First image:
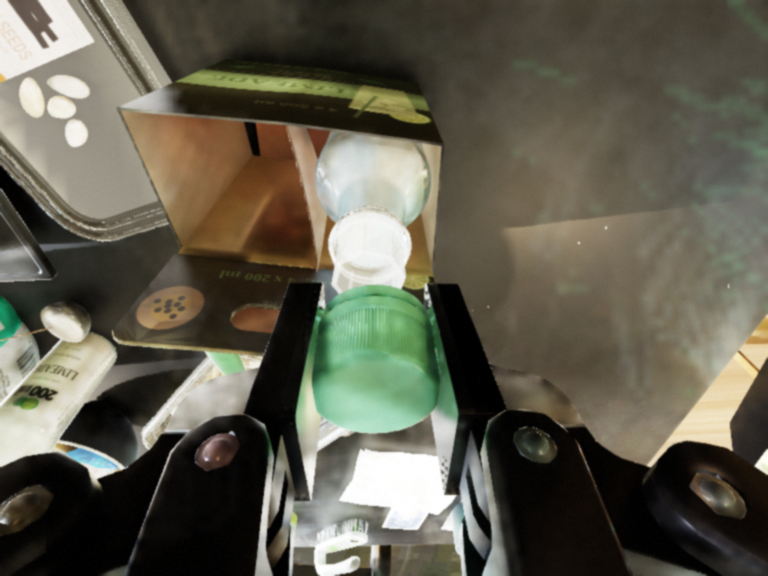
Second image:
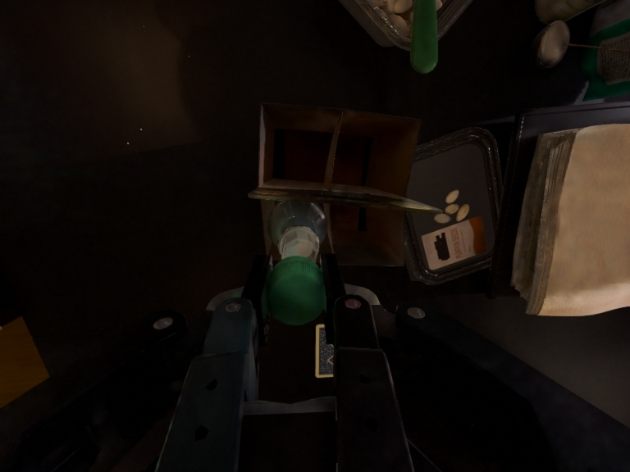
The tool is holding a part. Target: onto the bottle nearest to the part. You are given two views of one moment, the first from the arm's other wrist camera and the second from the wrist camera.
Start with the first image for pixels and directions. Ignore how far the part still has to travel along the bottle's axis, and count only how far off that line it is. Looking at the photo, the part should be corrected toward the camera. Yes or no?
No
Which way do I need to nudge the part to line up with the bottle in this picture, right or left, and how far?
Left, 2 mm
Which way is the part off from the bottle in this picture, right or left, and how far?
Right, 2 mm
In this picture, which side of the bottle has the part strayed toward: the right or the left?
It has strayed toward the right.
